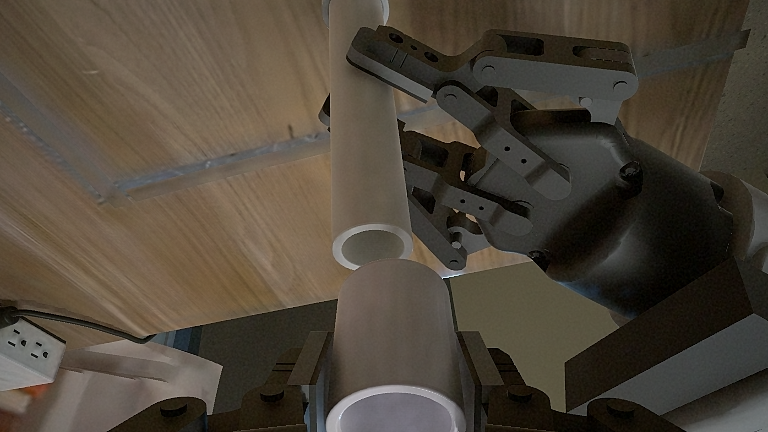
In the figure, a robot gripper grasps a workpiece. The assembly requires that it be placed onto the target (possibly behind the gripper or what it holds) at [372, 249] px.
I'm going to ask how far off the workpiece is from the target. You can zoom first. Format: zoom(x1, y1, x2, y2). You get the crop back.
zoom(190, 82, 540, 432)
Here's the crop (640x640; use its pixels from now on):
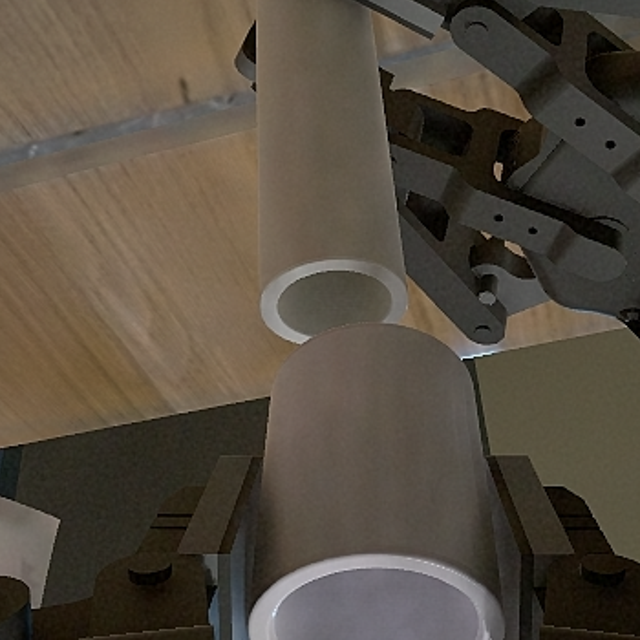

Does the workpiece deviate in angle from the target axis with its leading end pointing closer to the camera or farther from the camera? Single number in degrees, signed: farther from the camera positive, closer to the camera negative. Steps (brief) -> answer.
If it were straight, the workpiece would be seen about 60° from end-on
It's seen about 45° from end-on
Its back end leans 60 - 45 = 15° closer to the camera, so its leading end points farther from the camera
Answer: 15

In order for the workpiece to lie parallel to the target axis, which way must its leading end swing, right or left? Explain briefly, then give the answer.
Leading end at [372, 398]
30 mm back along its center line: [375, 547]
If it were straight, that would be at [388, 574]
The difference has a component of 12.0 px left
At about 6.88 px/mm, that's 12.0 / 6.88 = 1.7 mm
Its back end leans asin(1.7 / 30) = 3° that way, so its leading end points right
Answer: Left
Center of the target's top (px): [334, 307]
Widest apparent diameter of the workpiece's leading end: 202 px
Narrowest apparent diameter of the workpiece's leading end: 145 px
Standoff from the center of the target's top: 19.1 mm
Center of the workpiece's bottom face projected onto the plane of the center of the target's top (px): [363, 305]
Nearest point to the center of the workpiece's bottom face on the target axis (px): [340, 399]
